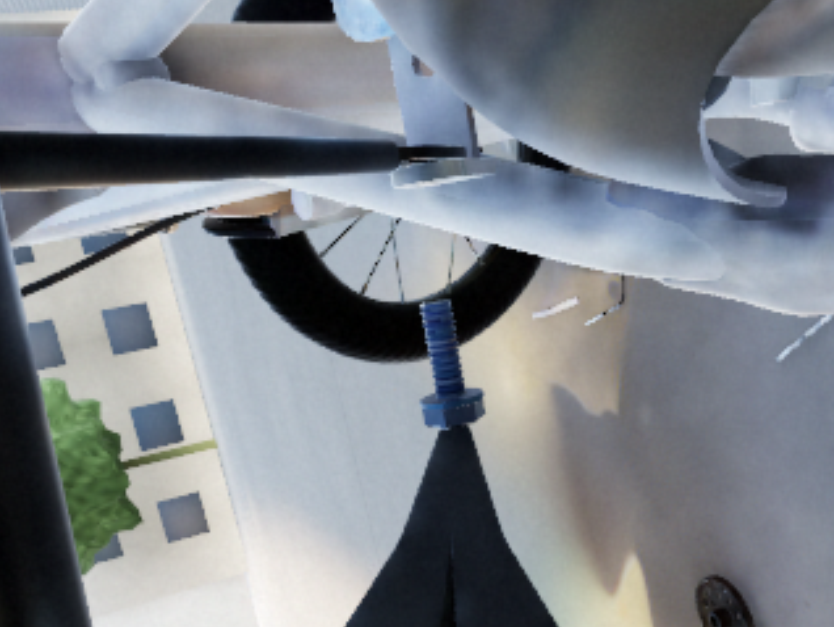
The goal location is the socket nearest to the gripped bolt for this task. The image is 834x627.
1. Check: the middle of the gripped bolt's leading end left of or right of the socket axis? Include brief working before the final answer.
Leading end at (435, 302), socket at (428, 182)
Gap along the axis ≈ 20.3 mm
Pushed straight in, it lands at (415, 184)
Its miss has a component of 13.8 px left
Scale that way ≈ 5.87 px/mm
Offset = 13.8 / 5.87 = 2.4 mm
Answer: left
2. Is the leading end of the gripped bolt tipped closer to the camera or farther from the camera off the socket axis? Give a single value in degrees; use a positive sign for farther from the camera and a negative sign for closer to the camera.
0
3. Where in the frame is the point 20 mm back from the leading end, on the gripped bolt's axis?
(454, 410)
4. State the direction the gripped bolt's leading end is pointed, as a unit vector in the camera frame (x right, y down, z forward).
[-0.15, -0.96, -0.24]
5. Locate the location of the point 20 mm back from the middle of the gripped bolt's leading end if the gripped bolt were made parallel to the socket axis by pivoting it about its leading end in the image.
(453, 410)
